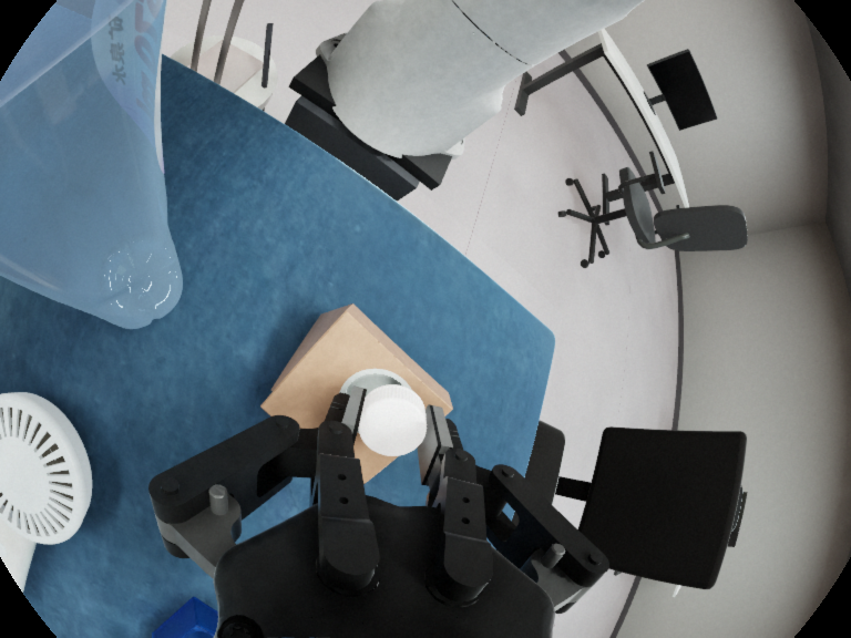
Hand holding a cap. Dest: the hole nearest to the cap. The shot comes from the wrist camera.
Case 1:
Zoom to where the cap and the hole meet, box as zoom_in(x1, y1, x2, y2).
zoom_in(290, 310, 470, 490)
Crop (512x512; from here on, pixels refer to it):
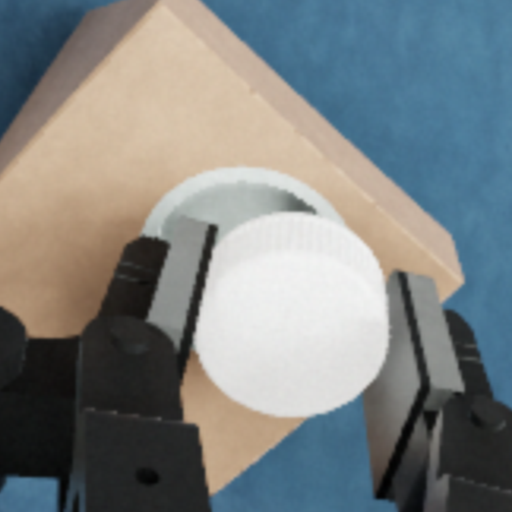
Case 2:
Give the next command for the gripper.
Move the cap 9 mm left and 6 mm away from the camera. Then slide it straight in.
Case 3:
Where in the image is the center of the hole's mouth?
(246, 270)
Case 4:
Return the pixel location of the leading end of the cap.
(292, 297)
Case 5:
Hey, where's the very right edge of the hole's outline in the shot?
(341, 283)
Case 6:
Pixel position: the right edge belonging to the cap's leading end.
(384, 307)
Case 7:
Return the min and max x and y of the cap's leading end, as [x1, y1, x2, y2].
[199, 211, 385, 376]
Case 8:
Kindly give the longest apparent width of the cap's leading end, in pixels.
186 px
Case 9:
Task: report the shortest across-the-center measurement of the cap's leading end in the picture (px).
163 px
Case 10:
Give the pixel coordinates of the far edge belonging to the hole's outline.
(236, 351)
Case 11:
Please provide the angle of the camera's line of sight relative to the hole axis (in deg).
27°
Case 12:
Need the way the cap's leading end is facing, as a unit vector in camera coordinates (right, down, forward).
[-0.08, -0.19, 0.98]
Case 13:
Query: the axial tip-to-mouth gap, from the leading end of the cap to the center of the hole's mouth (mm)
20 mm
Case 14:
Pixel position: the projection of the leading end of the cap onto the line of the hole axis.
(237, 322)
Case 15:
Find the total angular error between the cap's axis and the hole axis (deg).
2°
